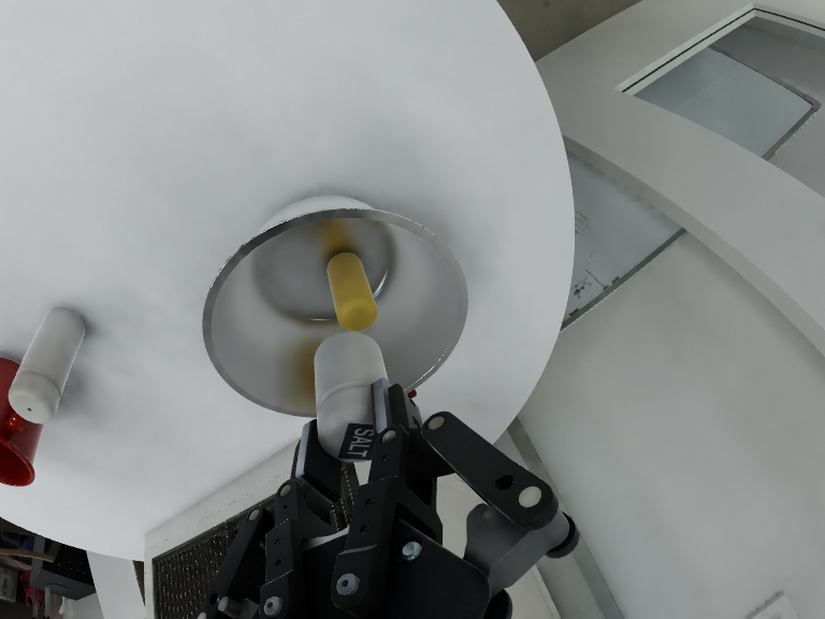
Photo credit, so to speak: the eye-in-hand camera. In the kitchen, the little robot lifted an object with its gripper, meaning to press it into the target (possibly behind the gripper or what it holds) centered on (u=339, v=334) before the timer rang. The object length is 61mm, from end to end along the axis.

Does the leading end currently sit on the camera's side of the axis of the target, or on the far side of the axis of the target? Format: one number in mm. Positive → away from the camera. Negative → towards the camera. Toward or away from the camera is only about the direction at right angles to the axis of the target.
7

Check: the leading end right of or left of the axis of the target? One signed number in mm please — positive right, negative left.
1

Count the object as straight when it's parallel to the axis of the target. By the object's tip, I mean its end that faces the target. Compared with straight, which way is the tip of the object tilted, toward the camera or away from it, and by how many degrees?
Away from the camera, 7°

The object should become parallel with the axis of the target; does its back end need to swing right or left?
right

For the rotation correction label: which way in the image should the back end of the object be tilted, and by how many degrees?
Right, 4°
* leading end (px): (347, 357)
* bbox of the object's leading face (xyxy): [314, 330, 380, 381]
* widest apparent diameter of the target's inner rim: 250 px
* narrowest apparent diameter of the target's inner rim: 191 px
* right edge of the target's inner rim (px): (459, 306)
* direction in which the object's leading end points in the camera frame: [-0.21, -0.53, 0.82]

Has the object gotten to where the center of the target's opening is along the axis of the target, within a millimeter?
no
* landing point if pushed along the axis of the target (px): (344, 342)
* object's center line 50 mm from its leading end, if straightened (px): (366, 431)
